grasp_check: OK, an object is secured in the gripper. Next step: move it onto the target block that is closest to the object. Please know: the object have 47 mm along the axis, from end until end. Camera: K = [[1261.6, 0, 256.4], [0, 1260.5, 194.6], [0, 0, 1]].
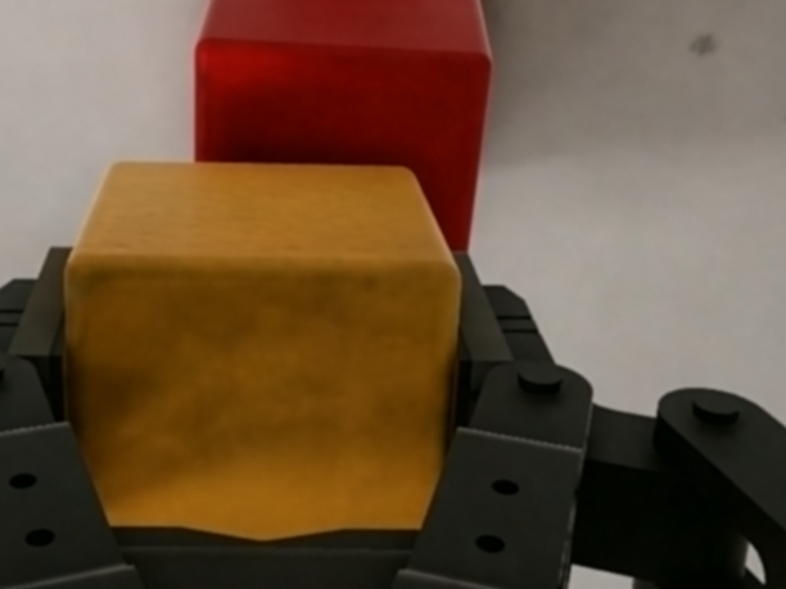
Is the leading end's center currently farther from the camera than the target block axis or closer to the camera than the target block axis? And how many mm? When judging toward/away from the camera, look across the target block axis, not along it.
Farther, 13 mm

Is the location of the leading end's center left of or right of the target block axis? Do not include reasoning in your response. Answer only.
Left

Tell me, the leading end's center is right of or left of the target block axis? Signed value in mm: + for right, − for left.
-11

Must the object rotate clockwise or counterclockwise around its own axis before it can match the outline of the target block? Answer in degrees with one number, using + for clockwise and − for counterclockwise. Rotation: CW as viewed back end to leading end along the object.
1

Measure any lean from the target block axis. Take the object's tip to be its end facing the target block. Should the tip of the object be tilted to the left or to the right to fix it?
The tip should be tilted to the right.

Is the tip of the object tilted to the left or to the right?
The tip is tilted to the left.

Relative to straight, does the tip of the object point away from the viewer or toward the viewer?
away

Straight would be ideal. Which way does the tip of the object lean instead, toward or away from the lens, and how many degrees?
Away from the lens, 14°

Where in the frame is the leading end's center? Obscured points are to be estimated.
(257, 304)

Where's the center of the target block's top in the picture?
(334, 185)

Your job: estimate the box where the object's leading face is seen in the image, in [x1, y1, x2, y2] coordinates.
[107, 158, 413, 441]

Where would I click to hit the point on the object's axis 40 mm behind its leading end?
(258, 419)

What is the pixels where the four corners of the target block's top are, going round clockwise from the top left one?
(194, 44), (493, 61), (460, 311), (194, 294)

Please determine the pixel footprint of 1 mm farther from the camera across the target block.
5.3

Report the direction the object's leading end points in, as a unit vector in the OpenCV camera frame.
[0.00, -0.28, 0.96]

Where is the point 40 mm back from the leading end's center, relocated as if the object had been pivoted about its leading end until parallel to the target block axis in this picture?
(233, 480)

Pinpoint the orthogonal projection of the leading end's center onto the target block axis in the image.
(331, 238)

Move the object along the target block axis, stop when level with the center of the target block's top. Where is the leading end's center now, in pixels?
(264, 248)
